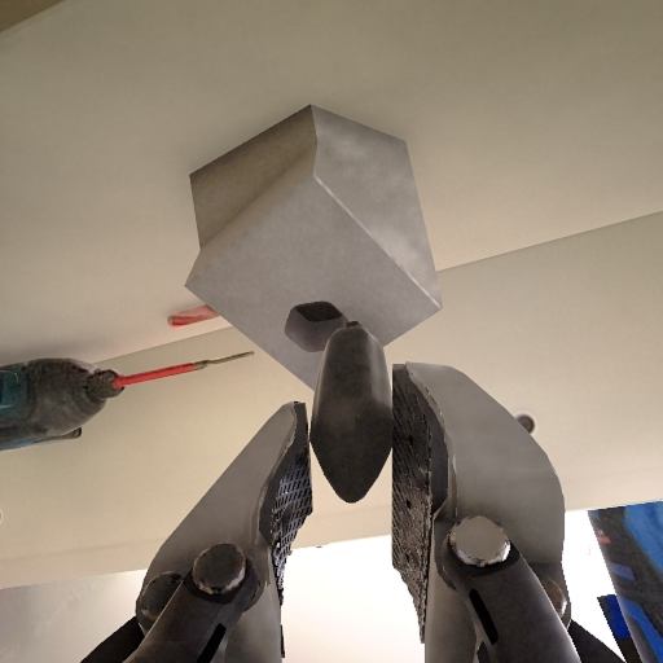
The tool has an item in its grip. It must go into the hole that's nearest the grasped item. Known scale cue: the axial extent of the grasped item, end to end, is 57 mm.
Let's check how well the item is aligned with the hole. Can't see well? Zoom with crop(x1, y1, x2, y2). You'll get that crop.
crop(270, 220, 550, 500)
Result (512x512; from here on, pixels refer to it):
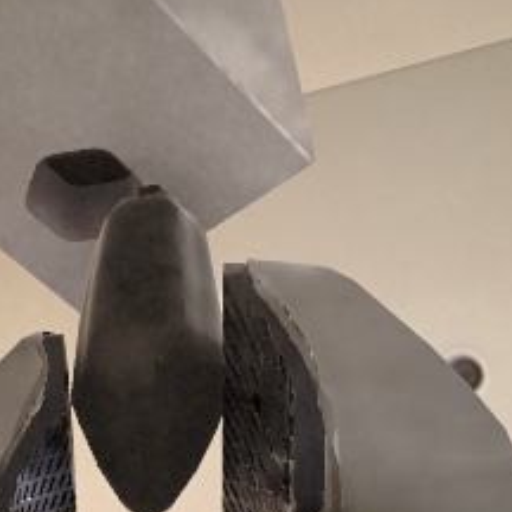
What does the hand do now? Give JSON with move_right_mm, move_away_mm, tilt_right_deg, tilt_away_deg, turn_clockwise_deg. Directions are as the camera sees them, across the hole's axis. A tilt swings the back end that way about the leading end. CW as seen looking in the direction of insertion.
{"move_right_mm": -10.4, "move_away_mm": 3.7, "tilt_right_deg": 0, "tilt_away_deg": 1, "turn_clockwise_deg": 0}
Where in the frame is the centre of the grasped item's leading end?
(151, 198)
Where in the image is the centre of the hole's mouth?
(84, 196)
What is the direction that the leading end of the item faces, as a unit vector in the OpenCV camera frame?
[0.04, -0.60, 0.80]
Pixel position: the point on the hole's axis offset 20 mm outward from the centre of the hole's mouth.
(75, 281)
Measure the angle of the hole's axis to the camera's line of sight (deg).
38 deg
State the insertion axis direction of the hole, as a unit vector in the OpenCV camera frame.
[0.04, -0.61, 0.79]
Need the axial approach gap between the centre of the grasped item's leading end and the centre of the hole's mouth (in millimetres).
4.3 mm
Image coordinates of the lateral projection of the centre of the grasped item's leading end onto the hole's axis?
(82, 213)
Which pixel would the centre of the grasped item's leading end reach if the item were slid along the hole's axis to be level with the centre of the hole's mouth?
(151, 182)
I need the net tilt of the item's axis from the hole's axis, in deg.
1 deg
